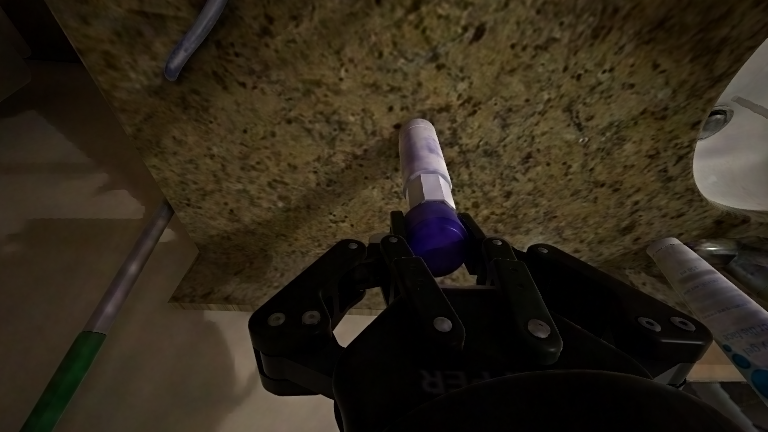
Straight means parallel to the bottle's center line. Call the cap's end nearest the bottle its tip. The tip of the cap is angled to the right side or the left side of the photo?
It is angled to the left side.

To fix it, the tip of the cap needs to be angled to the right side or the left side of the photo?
It needs to be angled to the right side.

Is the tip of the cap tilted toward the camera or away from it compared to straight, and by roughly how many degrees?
Away from the camera, 21°

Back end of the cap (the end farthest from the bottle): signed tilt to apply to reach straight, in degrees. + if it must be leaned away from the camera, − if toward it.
21°

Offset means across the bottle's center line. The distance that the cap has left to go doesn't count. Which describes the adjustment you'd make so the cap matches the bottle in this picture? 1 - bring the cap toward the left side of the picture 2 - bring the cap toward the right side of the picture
2
